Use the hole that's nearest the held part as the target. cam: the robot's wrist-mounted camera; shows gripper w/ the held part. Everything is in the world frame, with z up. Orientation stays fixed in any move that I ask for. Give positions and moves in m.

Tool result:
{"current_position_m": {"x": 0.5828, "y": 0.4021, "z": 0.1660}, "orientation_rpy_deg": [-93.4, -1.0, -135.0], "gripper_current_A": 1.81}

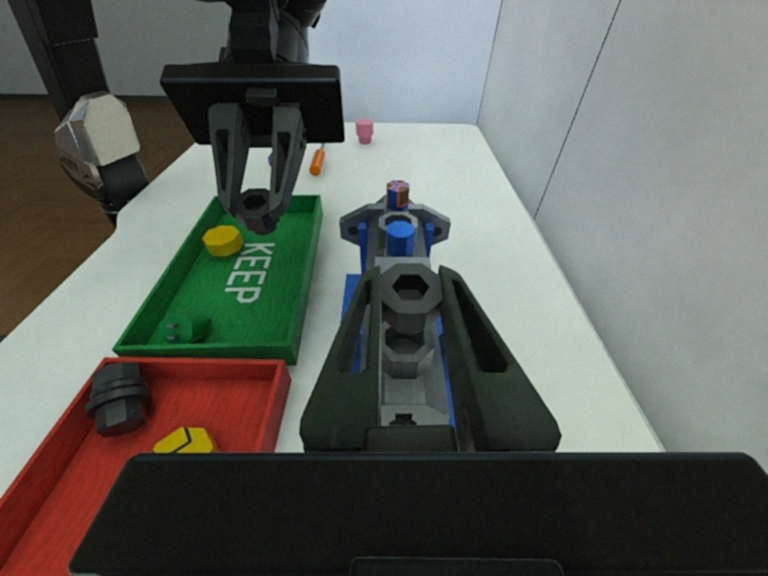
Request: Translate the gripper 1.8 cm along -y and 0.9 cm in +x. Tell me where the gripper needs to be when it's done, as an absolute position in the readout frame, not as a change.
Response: {"x": 0.5918, "y": 0.3841, "z": 0.1660}
